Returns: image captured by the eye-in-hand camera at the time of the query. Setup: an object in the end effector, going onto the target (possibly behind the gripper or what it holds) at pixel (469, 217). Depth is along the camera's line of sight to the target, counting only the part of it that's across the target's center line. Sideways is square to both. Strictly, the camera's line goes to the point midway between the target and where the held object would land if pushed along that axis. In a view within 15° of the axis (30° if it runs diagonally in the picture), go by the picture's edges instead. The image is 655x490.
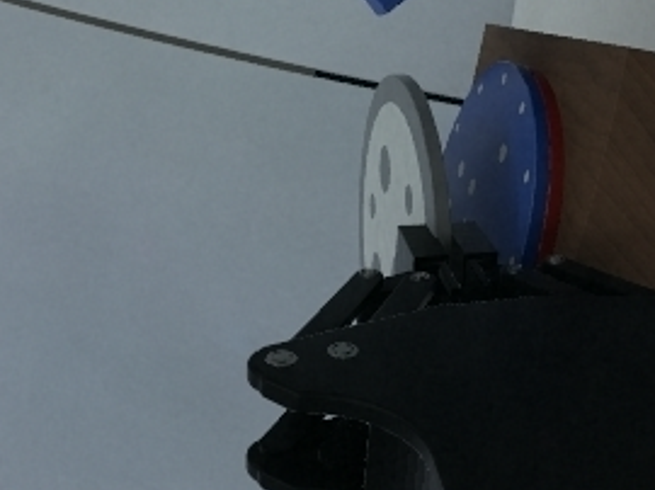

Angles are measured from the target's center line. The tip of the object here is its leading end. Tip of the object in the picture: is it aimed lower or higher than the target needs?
higher
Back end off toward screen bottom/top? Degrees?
Toward screen bottom, 13°
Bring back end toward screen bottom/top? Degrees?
Toward screen top, 13°
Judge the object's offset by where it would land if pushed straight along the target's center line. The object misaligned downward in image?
Yes
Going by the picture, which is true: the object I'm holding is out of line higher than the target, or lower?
lower
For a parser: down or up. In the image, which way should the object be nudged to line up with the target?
up
